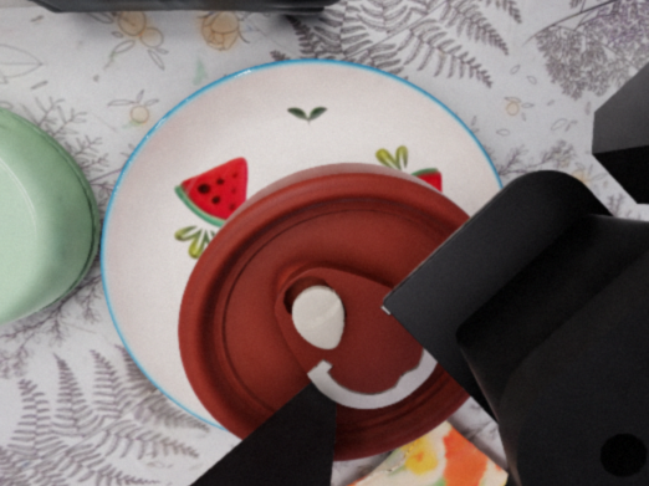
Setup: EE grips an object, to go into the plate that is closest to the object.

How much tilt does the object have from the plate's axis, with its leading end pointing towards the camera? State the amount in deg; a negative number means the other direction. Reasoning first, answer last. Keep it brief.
If it were straight, the object would be seen about 30° from end-on
It's seen about 33° from end-on
Its tail end leans 33 - 30 = 3° further from the camera, so its leading end points nearer to the camera
Answer: +3

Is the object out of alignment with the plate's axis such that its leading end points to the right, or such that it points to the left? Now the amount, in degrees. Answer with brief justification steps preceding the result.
Leading end at (351, 305)
20 mm back along its center line: (356, 338)
If it were straight, that would be at (355, 335)
The difference has a component of 0.6 px to the right
At about 2.89 px/mm, that's 0.6 / 2.89 = 0.2 mm
Its tail end leans asin(0.2 / 20) = 1° that way, so its leading end points to the left
Answer: Left, 1°

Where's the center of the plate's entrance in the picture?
(327, 275)

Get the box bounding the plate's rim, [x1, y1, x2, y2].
[105, 65, 509, 441]

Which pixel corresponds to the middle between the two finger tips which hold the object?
(374, 338)

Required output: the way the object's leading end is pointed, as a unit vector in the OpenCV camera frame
[-0.16, -0.25, 0.96]

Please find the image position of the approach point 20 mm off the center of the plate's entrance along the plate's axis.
(327, 294)

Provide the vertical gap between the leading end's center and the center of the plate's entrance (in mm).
30.6 mm

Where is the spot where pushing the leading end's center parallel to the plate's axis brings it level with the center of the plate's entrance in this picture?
(346, 275)

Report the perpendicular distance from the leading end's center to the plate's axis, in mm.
9.5 mm
